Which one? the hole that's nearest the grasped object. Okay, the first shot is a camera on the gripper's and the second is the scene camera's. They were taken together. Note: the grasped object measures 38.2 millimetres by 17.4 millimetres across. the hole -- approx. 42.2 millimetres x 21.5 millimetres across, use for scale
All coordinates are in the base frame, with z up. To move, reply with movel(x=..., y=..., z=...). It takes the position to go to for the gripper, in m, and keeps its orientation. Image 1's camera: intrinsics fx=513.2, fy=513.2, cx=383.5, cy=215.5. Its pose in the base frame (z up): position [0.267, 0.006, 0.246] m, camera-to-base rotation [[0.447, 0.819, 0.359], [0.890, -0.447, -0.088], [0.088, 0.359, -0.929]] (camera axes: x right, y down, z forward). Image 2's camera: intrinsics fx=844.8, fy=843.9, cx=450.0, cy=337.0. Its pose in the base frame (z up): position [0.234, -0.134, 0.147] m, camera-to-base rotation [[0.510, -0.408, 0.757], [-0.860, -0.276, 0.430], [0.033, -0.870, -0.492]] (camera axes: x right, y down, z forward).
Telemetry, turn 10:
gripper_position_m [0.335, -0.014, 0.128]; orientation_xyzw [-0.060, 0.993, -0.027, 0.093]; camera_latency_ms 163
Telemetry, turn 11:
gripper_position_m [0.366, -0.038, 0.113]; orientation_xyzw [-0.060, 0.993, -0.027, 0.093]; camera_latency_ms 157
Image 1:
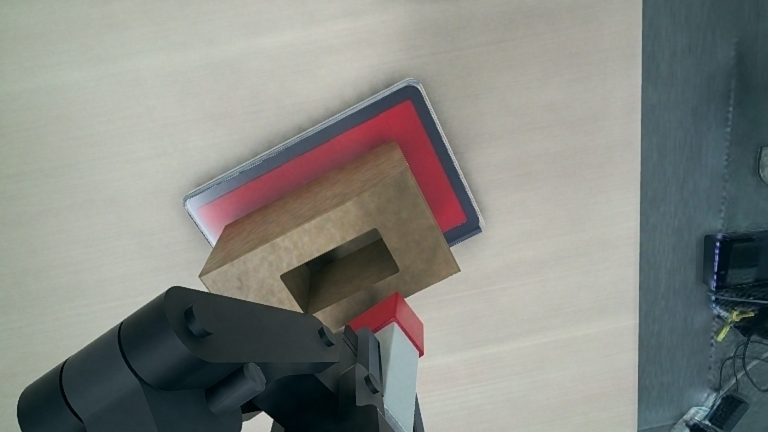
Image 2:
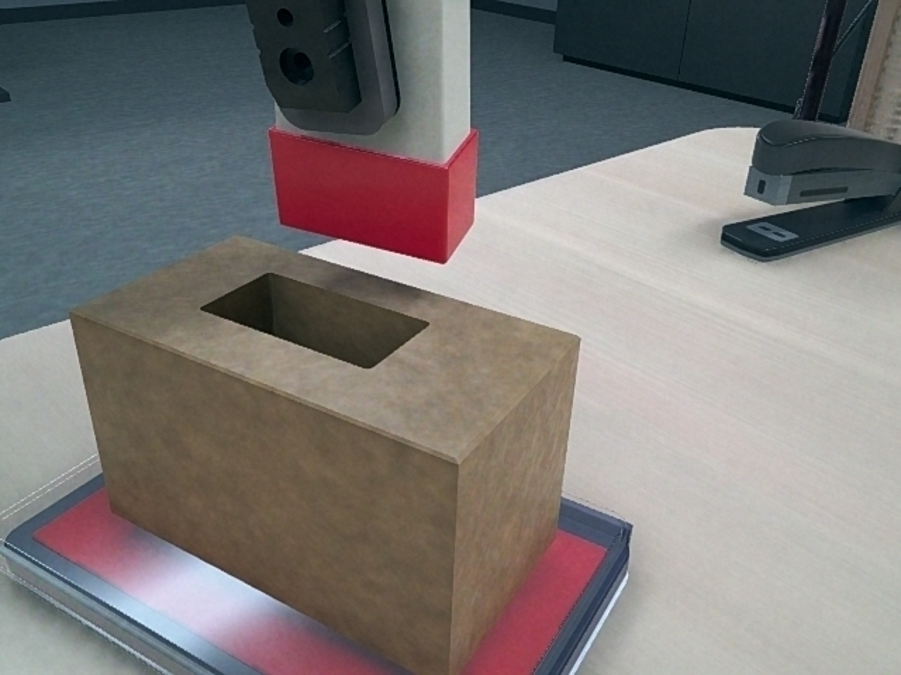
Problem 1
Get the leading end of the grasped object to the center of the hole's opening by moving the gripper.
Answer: movel(x=0.343, y=-0.039, z=0.101)
